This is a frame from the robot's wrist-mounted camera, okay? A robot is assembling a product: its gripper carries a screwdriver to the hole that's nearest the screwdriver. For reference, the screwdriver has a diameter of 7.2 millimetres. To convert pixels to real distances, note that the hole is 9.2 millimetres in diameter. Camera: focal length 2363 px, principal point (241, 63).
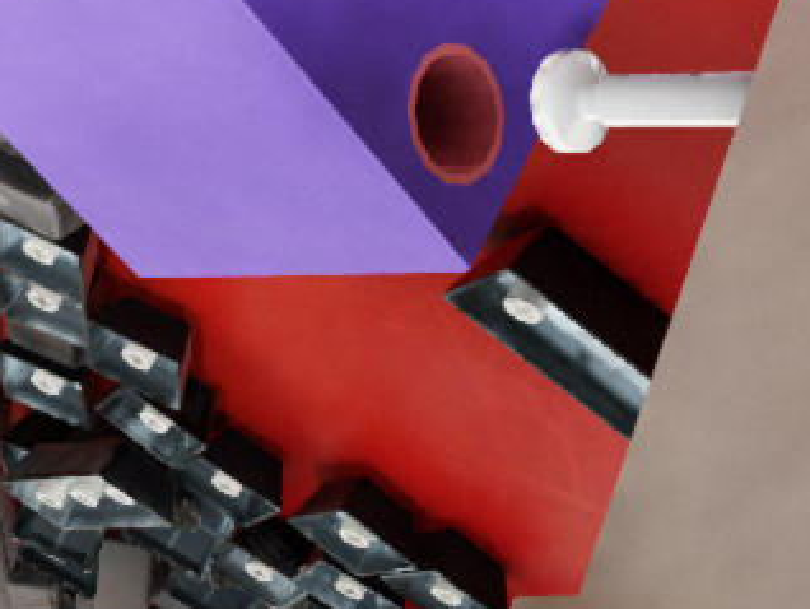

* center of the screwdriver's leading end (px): (558, 101)
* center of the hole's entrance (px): (456, 113)
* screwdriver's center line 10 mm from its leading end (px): (676, 100)
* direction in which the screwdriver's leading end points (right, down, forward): [-0.69, 0.02, 0.72]
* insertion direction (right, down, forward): [-0.68, 0.08, 0.73]

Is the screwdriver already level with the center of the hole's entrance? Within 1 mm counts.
no
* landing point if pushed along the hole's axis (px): (425, 112)
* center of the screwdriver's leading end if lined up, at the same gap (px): (589, 102)

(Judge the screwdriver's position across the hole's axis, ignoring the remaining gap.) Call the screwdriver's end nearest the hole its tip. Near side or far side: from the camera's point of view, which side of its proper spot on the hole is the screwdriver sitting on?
Near side

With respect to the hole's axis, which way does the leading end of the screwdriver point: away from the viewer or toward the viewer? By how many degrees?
0°

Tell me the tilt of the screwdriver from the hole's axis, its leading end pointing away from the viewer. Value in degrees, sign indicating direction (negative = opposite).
0

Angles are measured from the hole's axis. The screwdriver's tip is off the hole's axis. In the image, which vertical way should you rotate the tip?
Down

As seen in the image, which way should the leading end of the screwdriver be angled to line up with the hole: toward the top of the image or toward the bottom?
bottom
